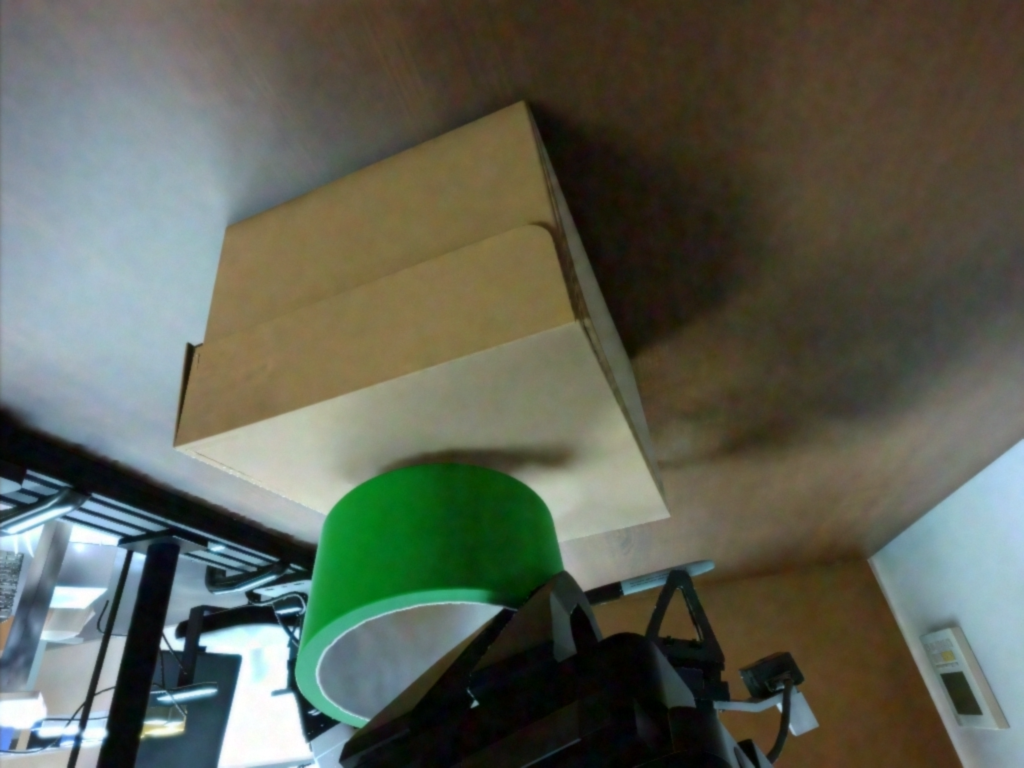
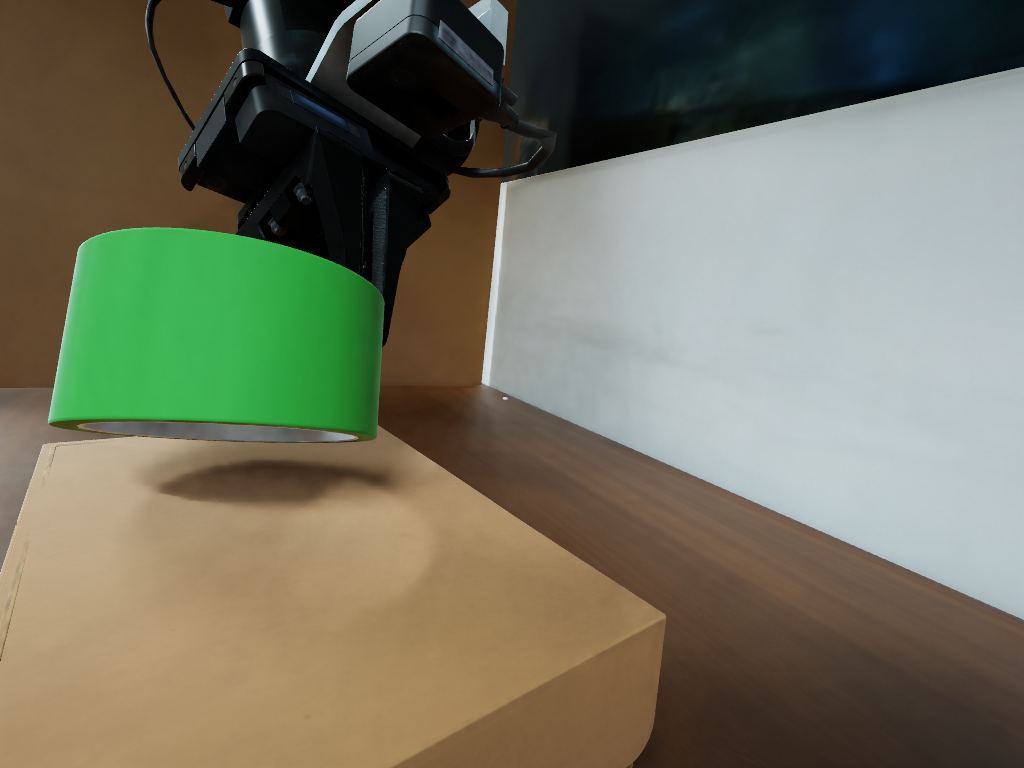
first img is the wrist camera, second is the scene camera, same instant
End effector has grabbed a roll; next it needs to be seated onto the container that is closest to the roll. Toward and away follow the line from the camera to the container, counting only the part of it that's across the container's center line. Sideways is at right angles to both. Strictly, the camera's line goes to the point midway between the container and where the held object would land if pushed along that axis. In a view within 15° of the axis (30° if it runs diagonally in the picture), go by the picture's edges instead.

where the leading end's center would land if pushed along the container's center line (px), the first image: [437, 490]
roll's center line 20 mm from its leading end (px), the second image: [239, 374]
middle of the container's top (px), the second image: [293, 511]
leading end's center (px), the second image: [232, 434]
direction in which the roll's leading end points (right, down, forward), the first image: [-0.12, -0.60, 0.79]
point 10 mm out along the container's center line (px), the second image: [294, 483]
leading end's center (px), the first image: [439, 545]
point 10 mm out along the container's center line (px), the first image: [488, 516]
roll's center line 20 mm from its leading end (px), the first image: [441, 591]
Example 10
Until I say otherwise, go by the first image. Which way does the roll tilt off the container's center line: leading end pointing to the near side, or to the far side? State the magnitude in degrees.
22° to the far side
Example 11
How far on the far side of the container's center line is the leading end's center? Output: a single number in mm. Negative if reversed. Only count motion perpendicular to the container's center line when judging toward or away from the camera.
-9
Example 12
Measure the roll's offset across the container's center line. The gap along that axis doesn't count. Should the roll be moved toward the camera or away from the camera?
away from the camera
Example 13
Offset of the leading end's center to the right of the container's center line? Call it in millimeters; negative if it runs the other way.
-20
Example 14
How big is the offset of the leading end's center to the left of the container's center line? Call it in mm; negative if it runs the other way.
+20
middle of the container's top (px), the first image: [486, 494]
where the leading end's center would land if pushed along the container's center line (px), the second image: [231, 499]
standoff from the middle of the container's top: 23 mm
